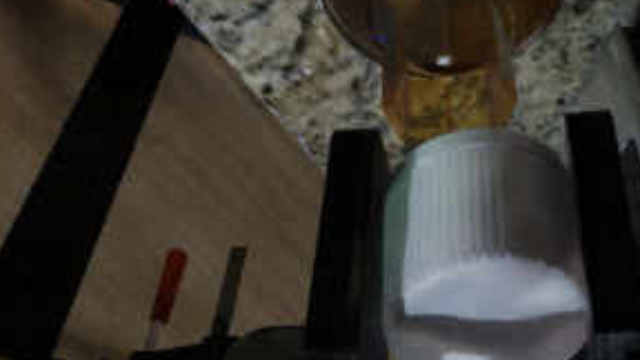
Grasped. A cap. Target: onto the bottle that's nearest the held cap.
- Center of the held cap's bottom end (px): [478, 196]
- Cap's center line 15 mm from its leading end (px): [486, 273]
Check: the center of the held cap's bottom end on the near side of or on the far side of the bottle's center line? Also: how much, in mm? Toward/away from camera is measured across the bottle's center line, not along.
0.8 mm to the near side
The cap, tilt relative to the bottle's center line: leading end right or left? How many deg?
0°
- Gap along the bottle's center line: 24.6 mm
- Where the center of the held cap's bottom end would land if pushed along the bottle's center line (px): [467, 100]
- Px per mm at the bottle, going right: 5.3
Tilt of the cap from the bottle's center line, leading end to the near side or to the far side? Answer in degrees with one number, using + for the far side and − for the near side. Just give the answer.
-2
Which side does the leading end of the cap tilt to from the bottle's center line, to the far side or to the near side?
Near side
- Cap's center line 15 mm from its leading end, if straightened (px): [486, 271]
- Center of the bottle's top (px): [450, 105]
